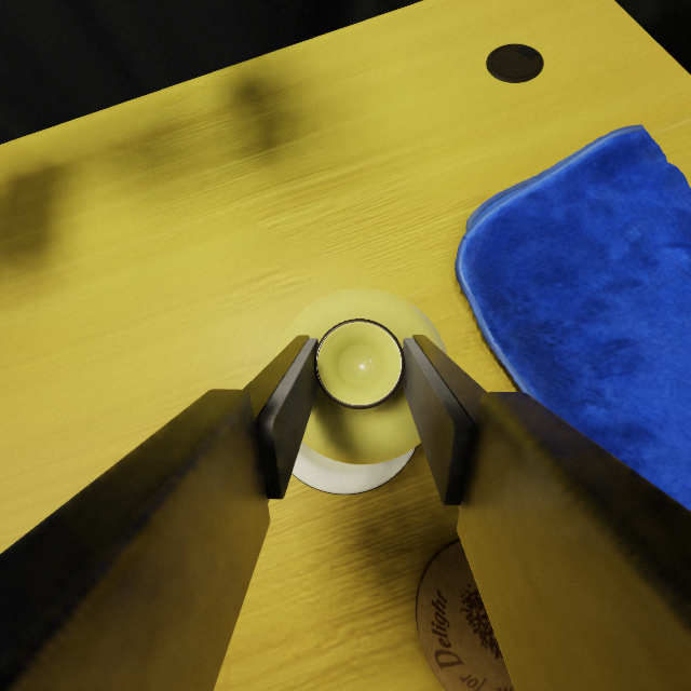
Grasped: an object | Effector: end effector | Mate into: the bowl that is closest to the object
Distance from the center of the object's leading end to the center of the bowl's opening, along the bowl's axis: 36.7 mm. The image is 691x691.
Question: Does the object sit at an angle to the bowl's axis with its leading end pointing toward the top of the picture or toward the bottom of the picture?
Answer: up
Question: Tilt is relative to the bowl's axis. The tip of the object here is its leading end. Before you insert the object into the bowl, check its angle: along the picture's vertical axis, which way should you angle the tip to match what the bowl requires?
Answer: Down
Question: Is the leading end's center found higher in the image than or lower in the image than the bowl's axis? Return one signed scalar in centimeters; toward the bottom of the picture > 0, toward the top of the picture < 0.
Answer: -1.51
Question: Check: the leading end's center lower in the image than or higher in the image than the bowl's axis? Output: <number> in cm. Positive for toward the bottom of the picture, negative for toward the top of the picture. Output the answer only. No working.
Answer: -1.51
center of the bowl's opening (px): (343, 406)
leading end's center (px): (359, 370)
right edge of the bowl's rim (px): (421, 406)
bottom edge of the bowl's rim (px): (343, 490)
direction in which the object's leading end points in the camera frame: [0.06, 0.18, 0.98]
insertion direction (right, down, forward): [0.08, 0.23, 0.97]
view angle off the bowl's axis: 4.8°
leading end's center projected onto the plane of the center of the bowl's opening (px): (360, 379)
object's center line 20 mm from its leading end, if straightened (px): (358, 363)
